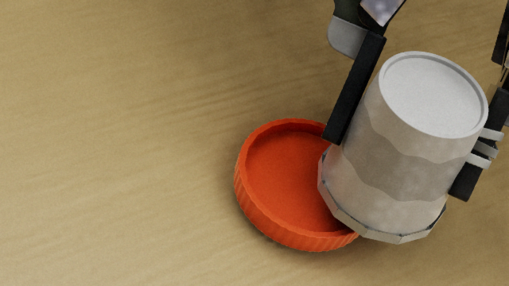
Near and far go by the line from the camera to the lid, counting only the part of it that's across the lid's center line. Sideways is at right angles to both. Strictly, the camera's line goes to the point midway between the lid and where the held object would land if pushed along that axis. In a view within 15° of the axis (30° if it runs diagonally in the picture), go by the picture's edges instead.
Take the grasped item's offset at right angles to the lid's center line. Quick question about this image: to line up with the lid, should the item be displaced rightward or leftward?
It should be displaced leftward.

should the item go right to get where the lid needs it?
no

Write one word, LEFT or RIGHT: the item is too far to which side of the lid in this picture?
RIGHT
